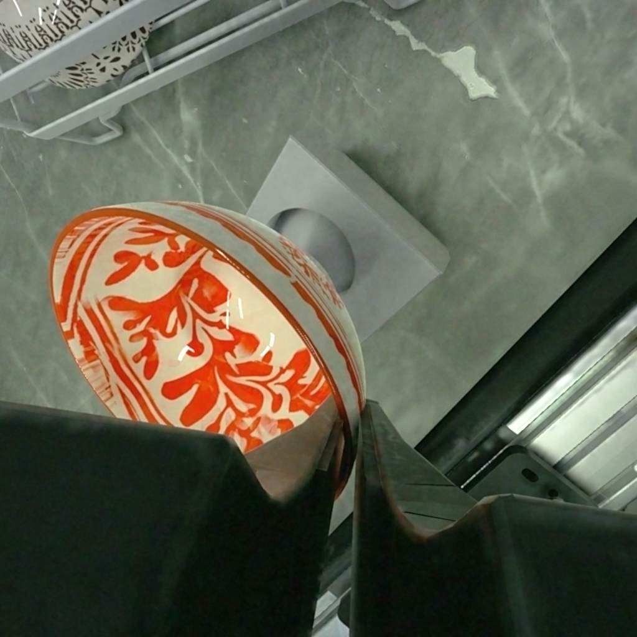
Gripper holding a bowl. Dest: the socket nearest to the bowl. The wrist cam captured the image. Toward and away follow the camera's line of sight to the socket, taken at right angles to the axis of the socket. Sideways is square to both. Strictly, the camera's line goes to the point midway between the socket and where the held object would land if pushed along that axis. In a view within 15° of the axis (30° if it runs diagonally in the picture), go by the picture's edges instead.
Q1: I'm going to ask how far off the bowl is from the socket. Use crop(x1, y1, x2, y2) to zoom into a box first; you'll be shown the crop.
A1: crop(170, 120, 510, 460)
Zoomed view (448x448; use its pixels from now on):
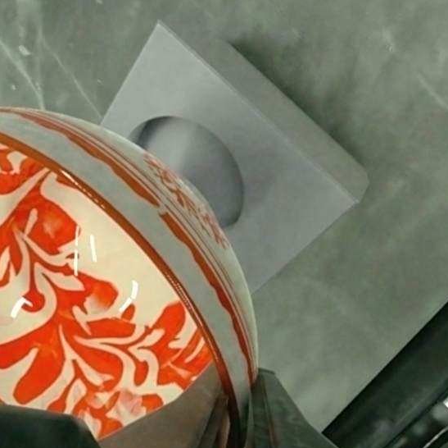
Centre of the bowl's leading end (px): (156, 229)
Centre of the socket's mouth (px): (179, 184)
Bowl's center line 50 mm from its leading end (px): (55, 320)
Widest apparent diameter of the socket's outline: 140 px
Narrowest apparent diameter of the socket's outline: 112 px
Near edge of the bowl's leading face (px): (200, 190)
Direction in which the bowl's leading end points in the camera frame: [0.47, -0.51, 0.73]
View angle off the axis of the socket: 37 deg
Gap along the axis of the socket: 41.8 mm
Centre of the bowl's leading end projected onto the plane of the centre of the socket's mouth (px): (210, 178)

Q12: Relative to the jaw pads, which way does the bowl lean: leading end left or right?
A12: Right

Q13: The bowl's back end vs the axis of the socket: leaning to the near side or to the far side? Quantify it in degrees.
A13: Far side, 3 deg

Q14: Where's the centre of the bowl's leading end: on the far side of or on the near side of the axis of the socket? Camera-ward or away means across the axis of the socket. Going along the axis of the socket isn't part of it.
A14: Near side

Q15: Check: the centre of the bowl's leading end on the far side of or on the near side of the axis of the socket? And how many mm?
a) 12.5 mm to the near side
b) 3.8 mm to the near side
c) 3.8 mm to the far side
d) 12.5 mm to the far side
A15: a
